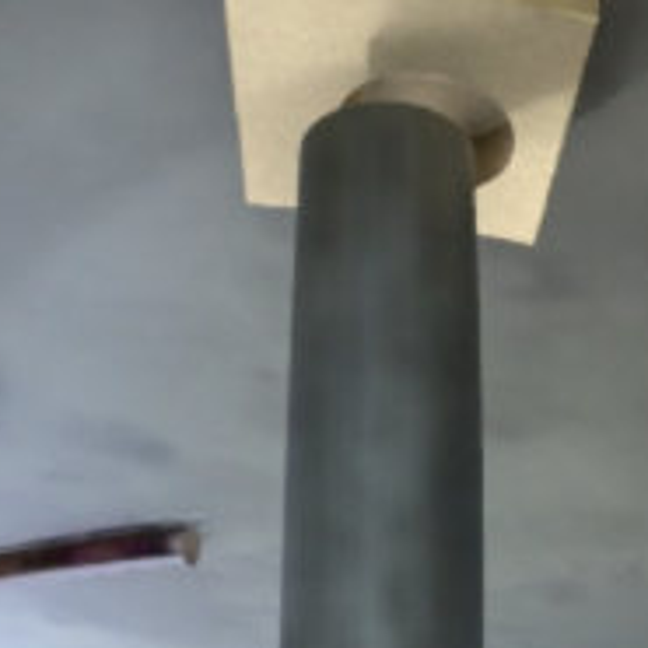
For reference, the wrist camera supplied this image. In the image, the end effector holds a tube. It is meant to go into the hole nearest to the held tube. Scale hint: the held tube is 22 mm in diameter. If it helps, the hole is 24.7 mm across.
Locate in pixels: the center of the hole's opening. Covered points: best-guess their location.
(424, 135)
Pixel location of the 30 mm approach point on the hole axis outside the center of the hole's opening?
(391, 278)
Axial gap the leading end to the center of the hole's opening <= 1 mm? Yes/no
no
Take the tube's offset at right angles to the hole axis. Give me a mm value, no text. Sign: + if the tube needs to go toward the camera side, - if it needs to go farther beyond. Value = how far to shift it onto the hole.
-5
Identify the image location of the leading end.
(386, 153)
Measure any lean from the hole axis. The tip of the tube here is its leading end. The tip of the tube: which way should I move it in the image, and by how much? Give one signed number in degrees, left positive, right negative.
-10°
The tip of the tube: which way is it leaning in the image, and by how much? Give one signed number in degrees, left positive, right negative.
10°
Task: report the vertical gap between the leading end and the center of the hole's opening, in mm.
11
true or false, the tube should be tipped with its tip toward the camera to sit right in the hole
false
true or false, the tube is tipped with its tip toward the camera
true
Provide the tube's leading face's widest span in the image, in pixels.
174
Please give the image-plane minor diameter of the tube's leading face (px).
102
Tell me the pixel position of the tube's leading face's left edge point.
(299, 146)
